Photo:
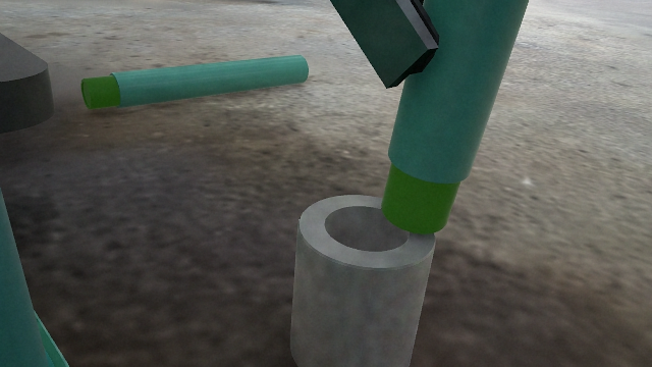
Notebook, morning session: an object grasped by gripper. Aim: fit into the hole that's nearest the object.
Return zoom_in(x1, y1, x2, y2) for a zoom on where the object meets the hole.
zoom_in(230, 10, 550, 330)
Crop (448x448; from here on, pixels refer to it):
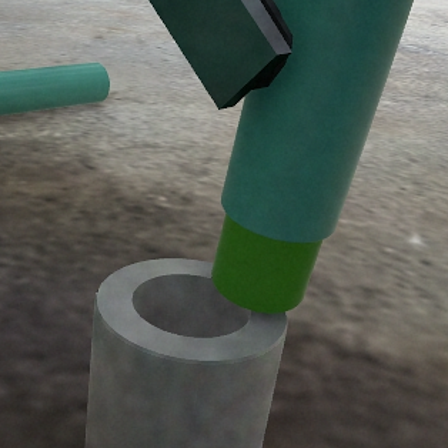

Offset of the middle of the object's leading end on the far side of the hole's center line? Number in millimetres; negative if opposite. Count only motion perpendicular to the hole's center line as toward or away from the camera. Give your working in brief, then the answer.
Bottom at [256, 286], hole at [191, 303]
Gap along the axis ≈ 1.0 mm
Pushed straight in, it lands at [255, 290]
Its miss has a component of 24.0 px farther from the camera
Scale that way ≈ 2.42 px/mm
Offset = 24.0 / 2.42 = 9.9 mm
Answer: 9.9

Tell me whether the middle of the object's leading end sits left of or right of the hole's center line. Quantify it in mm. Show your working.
Bottom at [256, 286], hole at [191, 303]
Gap along the axis ≈ 1.0 mm
Pushed straight in, it lands at [255, 290]
Its miss has a component of 61.4 px right
Scale that way ≈ 4.86 px/mm
Offset = 61.4 / 4.86 = 12.6 mm
Answer: Right, 12.6 mm

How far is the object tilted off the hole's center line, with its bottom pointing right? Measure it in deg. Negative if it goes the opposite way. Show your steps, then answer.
Bottom at [256, 286]
50 mm back along its center line: [323, 54]
If it were straight, that would be at [300, 47]
The difference has a component of 22.7 px right
At about 5.72 px/mm, that's 22.7 / 5.72 = 4.0 mm
Its top leans asin(4.0 / 50) = 5° that way, so its bottom points left
Answer: -5

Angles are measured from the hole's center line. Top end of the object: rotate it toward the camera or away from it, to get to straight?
Away

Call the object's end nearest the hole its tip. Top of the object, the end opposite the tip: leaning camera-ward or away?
Camera-ward
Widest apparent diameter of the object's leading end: 95 px
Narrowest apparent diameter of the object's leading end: 49 px
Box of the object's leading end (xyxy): [210, 260, 302, 314]
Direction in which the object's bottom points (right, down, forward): [-0.15, 0.85, 0.51]
